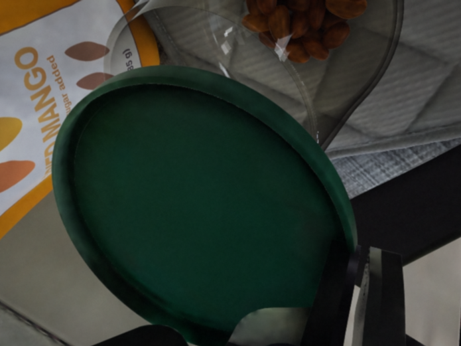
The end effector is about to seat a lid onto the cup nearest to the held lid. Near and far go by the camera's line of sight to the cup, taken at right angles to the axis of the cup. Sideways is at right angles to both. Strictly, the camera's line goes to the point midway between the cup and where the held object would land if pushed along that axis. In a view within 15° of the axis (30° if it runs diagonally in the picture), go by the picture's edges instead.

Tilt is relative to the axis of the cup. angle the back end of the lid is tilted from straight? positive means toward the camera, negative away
+12°

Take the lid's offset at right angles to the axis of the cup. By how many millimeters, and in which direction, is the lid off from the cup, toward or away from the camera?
12.0 mm away from the camera

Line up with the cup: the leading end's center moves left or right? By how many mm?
left, 16.4 mm

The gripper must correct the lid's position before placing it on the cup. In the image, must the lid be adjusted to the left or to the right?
To the left

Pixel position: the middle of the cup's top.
(203, 121)

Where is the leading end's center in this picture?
(196, 227)

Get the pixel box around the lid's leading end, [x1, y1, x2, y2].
[65, 64, 357, 338]

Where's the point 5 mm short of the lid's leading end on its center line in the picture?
(188, 238)

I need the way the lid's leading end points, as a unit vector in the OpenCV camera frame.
[0.35, -0.52, 0.78]

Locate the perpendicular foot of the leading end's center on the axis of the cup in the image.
(160, 173)

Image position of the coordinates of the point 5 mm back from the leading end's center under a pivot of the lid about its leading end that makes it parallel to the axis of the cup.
(187, 240)

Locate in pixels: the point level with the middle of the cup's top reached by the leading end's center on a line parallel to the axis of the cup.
(230, 174)
